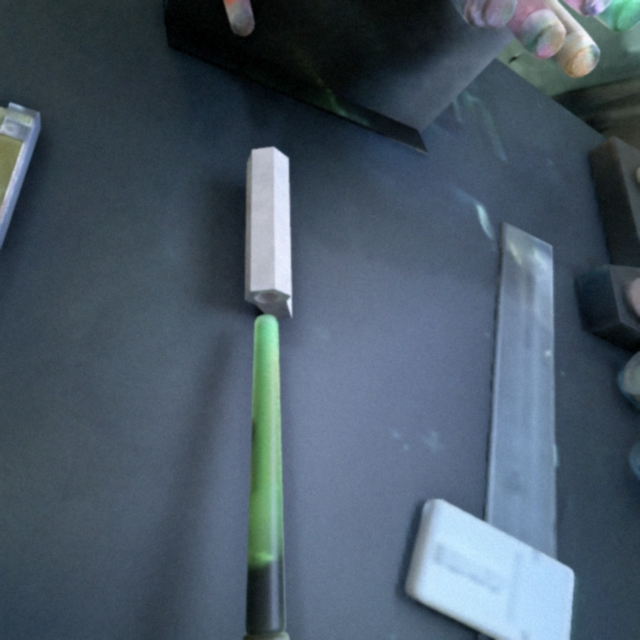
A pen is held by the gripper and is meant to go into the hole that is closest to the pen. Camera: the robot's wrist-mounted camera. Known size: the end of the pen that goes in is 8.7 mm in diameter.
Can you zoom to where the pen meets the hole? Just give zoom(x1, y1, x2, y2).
zoom(210, 290, 350, 430)
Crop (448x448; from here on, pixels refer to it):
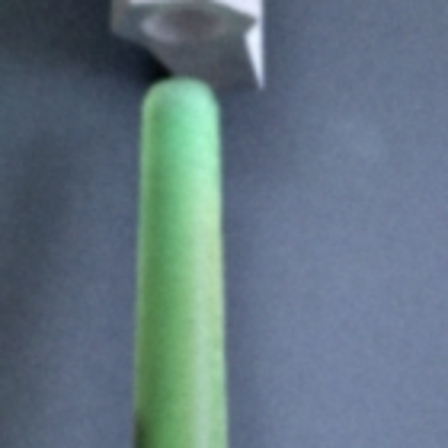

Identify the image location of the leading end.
(180,89)

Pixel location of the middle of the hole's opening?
(185,26)

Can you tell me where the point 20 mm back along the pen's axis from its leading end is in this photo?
(180,258)

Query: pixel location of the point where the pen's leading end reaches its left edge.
(145,89)

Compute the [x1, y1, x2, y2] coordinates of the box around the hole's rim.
[142, 9, 229, 43]

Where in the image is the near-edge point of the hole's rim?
(185,9)

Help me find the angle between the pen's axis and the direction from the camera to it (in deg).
59

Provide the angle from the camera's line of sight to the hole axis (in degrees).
67

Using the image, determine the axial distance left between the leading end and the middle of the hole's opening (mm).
6

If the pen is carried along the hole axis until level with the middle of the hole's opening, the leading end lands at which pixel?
(180,38)

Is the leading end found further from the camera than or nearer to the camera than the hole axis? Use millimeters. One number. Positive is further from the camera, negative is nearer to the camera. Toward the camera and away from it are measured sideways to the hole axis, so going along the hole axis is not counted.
3

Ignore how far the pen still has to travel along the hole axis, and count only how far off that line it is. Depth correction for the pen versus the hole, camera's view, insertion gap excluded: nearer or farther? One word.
nearer

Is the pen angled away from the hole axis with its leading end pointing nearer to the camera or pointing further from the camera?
further

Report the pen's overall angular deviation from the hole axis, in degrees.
10
